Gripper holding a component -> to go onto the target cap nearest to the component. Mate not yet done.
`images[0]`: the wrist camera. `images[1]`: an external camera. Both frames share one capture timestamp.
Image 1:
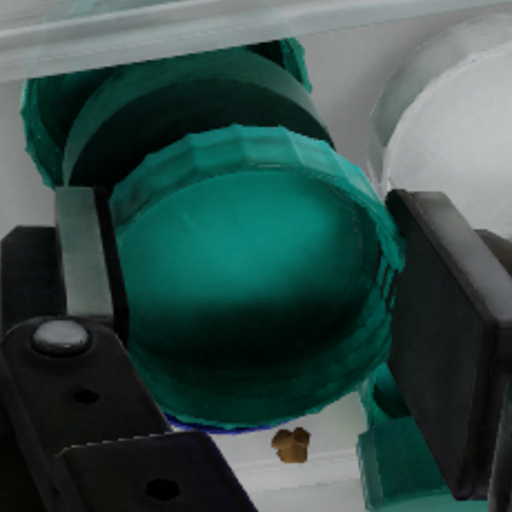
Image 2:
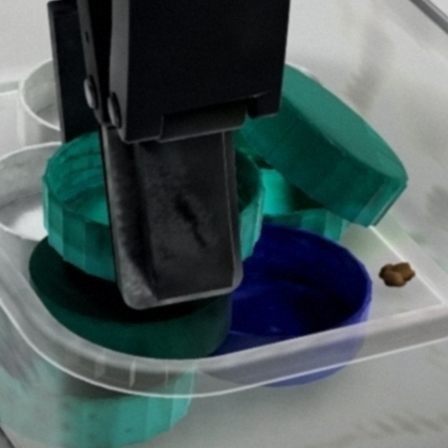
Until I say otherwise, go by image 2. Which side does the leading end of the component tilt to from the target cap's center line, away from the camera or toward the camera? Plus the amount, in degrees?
1 degree toward
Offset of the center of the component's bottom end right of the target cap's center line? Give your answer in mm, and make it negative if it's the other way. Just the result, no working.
4
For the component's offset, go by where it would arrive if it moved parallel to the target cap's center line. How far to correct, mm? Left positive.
4 mm
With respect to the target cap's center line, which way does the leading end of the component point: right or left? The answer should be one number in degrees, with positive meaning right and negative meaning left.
0
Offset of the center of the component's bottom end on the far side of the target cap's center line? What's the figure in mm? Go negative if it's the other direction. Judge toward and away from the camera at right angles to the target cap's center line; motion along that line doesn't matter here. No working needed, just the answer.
5
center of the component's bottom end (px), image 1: (235, 252)
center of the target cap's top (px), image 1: (204, 206)
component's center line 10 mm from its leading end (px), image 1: (247, 295)
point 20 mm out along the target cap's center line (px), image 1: (224, 289)
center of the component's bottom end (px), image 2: (151, 233)
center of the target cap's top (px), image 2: (131, 265)
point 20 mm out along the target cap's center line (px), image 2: (134, 172)
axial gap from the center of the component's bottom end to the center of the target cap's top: 4 mm
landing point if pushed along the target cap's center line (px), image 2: (150, 251)
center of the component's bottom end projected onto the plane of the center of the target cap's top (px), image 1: (231, 236)
